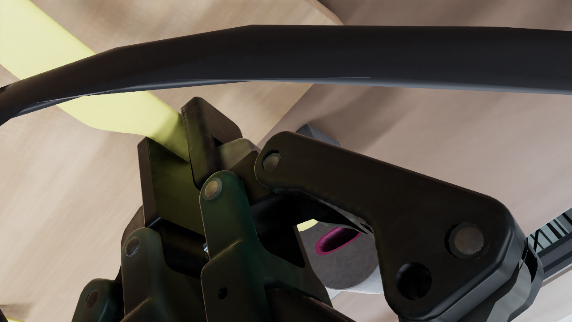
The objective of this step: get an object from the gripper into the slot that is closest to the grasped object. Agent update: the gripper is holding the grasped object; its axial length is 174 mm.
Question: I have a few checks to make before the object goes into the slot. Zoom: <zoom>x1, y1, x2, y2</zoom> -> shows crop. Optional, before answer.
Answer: <zoom>300, 180, 400, 280</zoom>
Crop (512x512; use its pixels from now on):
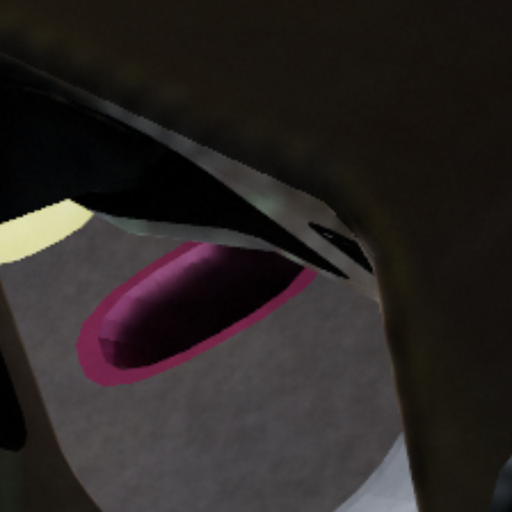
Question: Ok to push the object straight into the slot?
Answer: No. Tilt the object's tail end 11° down in the image, pivoting on its leading end. Shift the object 1.3 mm down in the image and 3.3 mm closer to the camera. Then push it straight in.
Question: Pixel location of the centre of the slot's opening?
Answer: [203, 292]
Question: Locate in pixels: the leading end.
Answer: [51, 233]
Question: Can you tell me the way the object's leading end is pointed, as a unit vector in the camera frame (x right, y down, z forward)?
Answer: [0.55, 0.46, 0.70]
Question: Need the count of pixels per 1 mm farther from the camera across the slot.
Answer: 8.7
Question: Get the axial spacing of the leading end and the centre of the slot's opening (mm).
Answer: 22.2 mm
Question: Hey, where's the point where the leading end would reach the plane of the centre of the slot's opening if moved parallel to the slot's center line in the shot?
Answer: [178, 271]
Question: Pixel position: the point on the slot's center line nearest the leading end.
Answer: [76, 255]
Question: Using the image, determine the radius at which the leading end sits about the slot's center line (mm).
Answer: 3.6 mm
